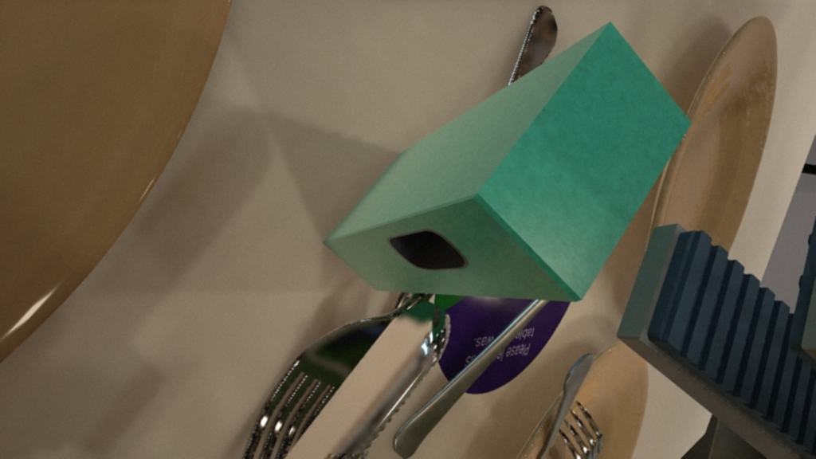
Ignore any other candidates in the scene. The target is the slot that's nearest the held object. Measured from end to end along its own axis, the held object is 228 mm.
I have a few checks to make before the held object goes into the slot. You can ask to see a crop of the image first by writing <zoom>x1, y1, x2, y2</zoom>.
<zoom>300, 90, 660, 450</zoom>
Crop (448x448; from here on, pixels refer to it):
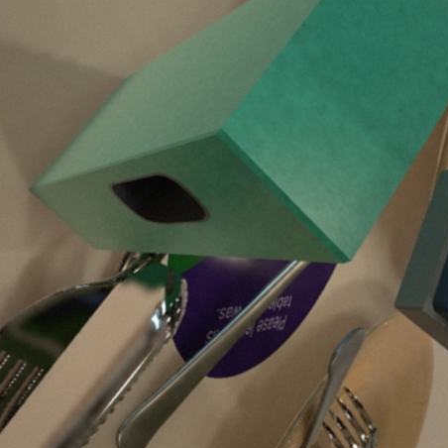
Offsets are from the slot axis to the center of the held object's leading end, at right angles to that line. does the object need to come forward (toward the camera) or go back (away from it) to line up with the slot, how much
forward, 3.2 mm
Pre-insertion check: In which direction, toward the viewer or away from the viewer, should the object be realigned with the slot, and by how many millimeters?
Toward the viewer, 3.2 mm
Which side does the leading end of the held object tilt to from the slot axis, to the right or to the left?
right
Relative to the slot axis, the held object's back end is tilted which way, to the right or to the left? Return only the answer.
left
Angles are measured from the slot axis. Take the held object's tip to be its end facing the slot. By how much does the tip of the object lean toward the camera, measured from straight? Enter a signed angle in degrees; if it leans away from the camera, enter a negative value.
9°
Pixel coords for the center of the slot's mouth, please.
(155, 201)
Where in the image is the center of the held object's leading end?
(173, 271)
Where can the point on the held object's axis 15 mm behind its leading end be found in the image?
(107, 353)
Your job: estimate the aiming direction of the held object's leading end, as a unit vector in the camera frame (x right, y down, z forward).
[0.64, -0.75, 0.17]
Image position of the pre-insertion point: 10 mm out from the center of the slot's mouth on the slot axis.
(114, 254)
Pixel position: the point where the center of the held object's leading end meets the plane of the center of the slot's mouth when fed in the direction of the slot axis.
(195, 240)
